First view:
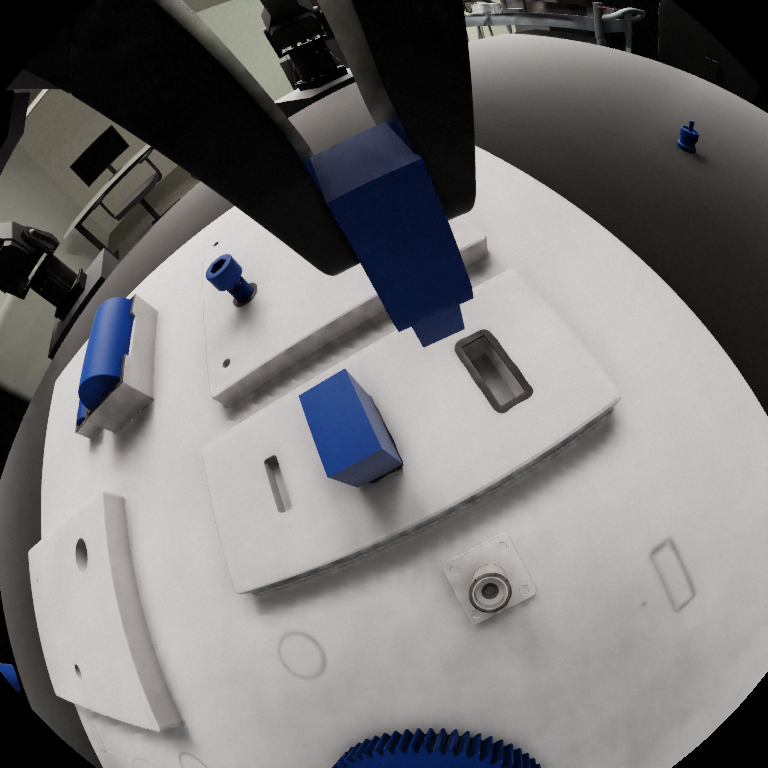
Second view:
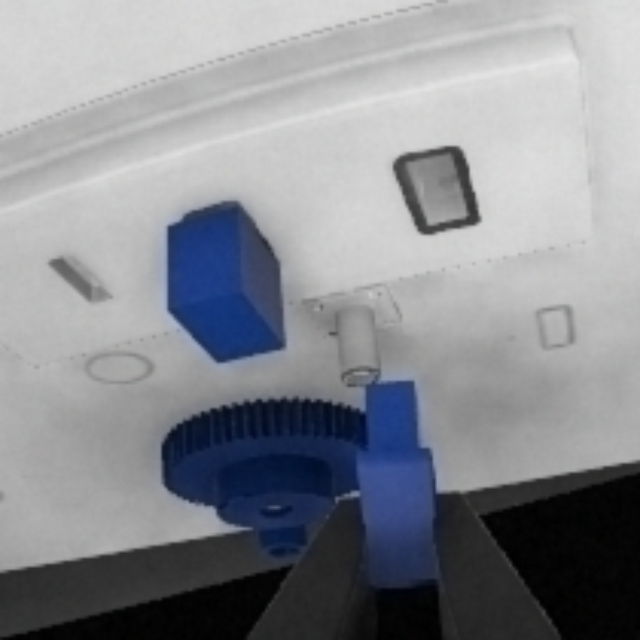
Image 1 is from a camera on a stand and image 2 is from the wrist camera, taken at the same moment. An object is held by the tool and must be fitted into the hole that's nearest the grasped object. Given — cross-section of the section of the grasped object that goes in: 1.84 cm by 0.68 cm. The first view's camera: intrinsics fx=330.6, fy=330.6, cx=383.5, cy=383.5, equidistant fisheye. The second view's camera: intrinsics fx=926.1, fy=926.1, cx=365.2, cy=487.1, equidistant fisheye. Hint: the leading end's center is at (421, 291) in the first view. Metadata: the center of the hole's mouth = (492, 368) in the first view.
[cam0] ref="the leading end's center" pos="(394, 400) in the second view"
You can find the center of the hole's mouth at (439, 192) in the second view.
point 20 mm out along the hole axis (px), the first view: (491, 323)
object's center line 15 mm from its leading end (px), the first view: (393, 228)
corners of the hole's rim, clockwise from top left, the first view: (460, 347), (484, 334), (526, 391), (500, 406)
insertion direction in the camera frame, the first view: [0.30, 0.40, 0.87]
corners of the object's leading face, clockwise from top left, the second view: (364, 384), (414, 379), (420, 415), (376, 418)
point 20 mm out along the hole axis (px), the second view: (457, 297)
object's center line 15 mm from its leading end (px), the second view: (401, 502)
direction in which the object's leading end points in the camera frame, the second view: [-0.06, -0.98, 0.19]
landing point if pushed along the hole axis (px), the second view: (368, 200)
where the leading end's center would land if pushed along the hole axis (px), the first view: (449, 383)
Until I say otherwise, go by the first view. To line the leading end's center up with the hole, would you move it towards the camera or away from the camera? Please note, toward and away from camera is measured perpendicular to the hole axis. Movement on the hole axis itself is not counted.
away
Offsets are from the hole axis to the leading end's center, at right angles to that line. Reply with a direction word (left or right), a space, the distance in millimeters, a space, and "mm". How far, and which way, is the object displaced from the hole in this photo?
left 11.3 mm
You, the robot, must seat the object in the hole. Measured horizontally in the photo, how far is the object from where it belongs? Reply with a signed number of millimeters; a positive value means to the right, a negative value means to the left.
-11.3 mm
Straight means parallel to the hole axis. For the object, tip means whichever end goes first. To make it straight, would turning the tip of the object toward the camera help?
Yes
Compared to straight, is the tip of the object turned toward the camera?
No
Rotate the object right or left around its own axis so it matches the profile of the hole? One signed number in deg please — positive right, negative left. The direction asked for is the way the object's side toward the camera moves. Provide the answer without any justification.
7.6
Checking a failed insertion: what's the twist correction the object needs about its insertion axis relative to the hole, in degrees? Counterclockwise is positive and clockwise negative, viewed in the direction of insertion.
7.6°
